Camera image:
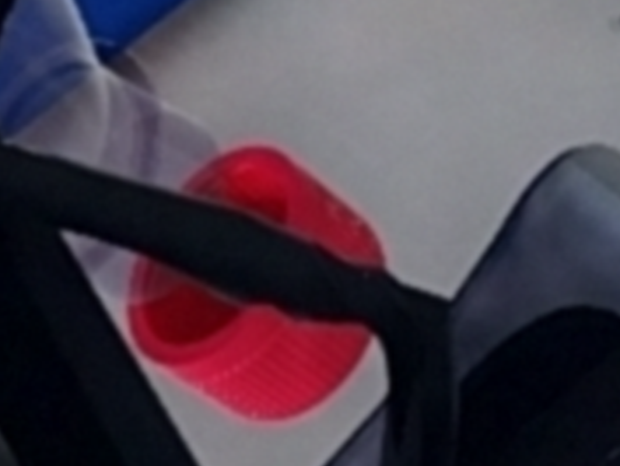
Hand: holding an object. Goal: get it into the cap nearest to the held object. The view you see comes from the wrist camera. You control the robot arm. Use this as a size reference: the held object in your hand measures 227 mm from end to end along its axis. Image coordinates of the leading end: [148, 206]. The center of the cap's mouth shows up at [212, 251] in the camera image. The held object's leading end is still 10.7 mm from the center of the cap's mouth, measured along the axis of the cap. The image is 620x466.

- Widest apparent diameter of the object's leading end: 199 px
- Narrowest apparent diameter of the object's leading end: 139 px
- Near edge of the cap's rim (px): [262, 287]
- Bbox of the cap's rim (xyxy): [141, 164, 287, 345]
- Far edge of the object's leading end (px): [92, 168]
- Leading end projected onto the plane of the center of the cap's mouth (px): [206, 247]
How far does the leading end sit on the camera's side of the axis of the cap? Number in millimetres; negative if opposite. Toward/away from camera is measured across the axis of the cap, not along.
-1.7
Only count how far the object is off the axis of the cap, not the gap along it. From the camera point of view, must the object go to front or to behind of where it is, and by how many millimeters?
To front, 1.7 mm
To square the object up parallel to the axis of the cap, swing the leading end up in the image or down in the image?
Down
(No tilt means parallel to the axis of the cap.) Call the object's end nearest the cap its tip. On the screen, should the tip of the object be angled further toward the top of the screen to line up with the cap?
No
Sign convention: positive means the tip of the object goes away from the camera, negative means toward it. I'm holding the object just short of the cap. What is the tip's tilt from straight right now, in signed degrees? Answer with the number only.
14
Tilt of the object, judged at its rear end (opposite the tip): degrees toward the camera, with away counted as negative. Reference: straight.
14°
